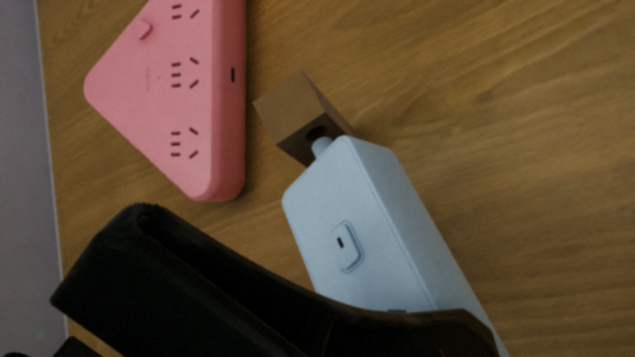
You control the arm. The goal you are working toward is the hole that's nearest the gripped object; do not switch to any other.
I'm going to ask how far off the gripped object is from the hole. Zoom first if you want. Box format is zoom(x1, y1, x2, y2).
zoom(270, 90, 380, 200)
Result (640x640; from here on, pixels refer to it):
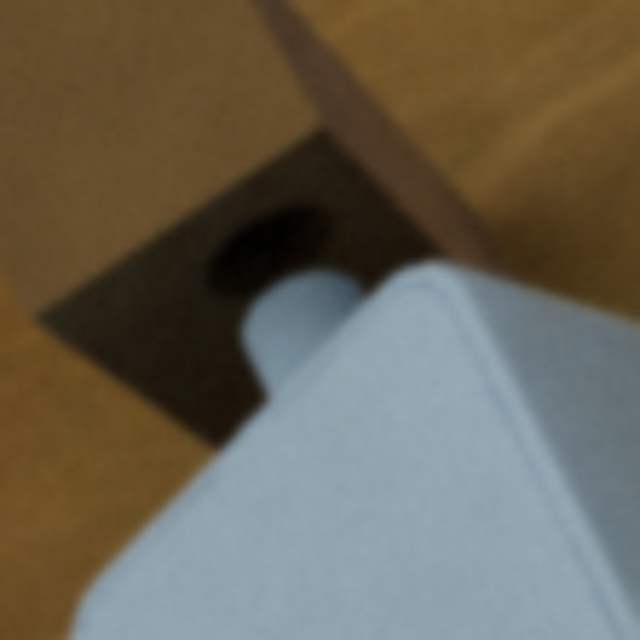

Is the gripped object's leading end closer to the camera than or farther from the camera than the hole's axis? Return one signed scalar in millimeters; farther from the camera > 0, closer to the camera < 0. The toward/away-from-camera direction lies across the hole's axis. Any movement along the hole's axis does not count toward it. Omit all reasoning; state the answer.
+4.4

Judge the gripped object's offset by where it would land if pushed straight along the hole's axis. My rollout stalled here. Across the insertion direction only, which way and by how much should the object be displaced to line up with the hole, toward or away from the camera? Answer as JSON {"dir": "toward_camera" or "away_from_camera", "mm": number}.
{"dir": "toward_camera", "mm": 4.4}

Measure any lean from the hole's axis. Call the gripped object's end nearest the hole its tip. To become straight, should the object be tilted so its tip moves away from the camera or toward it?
It should be tilted so its tip moves toward the camera.

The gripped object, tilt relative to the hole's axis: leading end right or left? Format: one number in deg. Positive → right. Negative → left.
+3

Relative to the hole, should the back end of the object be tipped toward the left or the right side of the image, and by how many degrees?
Toward the right side, 3 degrees

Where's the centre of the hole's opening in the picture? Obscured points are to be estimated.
[271, 251]

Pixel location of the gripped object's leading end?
[300, 310]

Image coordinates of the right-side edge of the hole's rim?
[335, 215]

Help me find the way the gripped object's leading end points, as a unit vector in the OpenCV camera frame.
[-0.35, -0.77, 0.53]

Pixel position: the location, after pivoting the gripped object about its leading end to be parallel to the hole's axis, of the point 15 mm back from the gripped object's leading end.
[394, 479]

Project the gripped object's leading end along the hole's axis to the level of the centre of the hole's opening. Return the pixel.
[281, 277]
